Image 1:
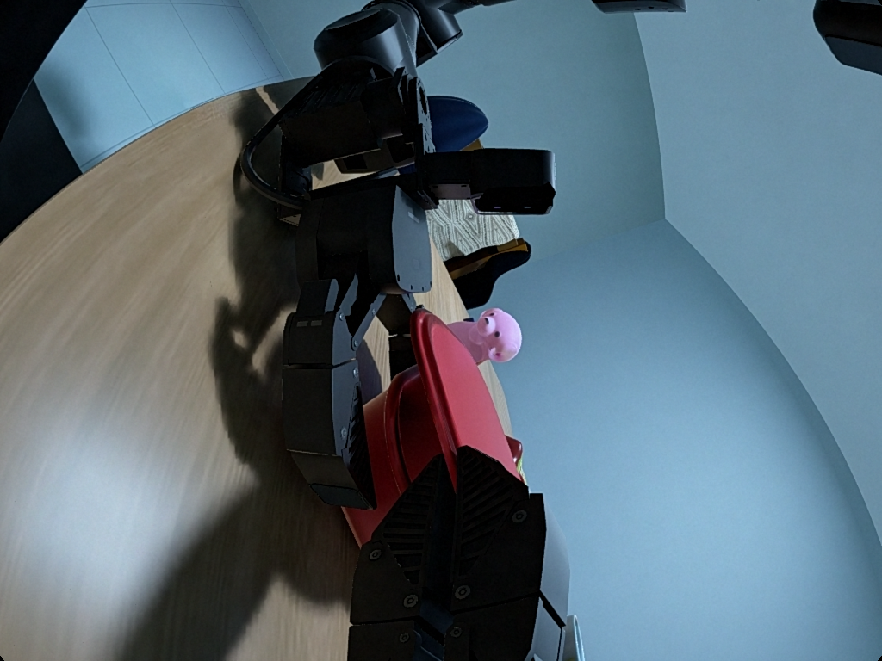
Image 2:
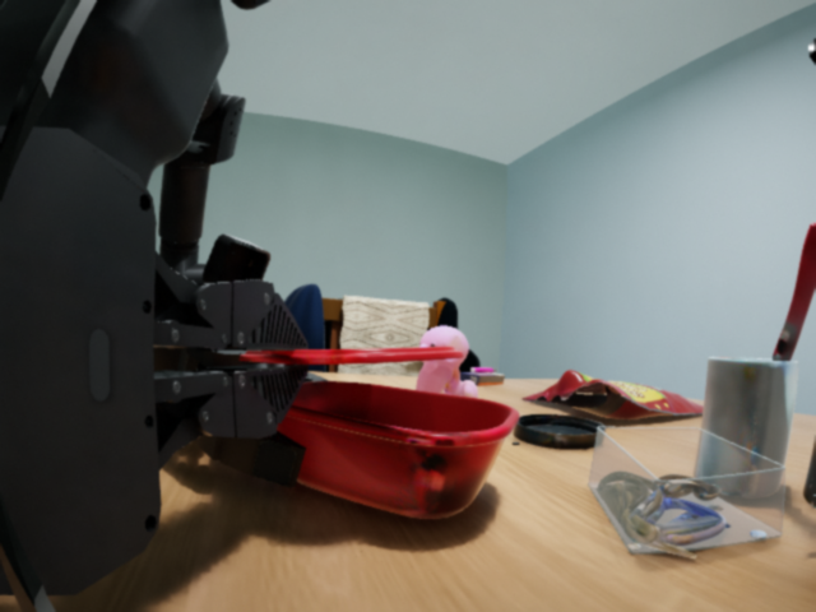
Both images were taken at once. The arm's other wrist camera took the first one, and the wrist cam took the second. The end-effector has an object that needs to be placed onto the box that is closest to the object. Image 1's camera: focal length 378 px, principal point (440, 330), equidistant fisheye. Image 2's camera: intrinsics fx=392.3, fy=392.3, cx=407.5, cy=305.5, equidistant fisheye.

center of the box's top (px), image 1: (457, 490)
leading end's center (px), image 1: (476, 441)
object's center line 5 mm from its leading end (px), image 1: (485, 438)
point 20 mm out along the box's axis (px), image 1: (488, 483)
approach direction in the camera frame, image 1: [-0.92, 0.31, 0.22]
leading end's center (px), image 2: (341, 359)
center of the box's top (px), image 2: (388, 401)
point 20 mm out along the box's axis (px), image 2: (390, 370)
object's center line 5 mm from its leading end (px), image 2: (341, 352)
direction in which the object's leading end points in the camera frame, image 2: [0.03, 0.99, -0.11]
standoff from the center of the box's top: 23.6 mm
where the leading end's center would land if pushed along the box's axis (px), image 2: (339, 395)
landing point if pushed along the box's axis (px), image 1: (437, 451)

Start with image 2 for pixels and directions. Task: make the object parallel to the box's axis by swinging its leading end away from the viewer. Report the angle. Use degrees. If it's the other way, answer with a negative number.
+3.4

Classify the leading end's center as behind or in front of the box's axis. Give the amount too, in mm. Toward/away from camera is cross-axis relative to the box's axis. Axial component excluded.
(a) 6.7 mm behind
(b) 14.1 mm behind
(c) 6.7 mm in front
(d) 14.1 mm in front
a

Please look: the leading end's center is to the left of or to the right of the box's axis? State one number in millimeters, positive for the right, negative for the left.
-32.1

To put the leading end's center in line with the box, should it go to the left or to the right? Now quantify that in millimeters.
right, 32.1 mm

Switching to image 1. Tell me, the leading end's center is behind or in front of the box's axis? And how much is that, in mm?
in front, 20.2 mm

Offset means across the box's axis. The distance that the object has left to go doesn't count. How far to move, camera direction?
20.2 mm away from the camera.
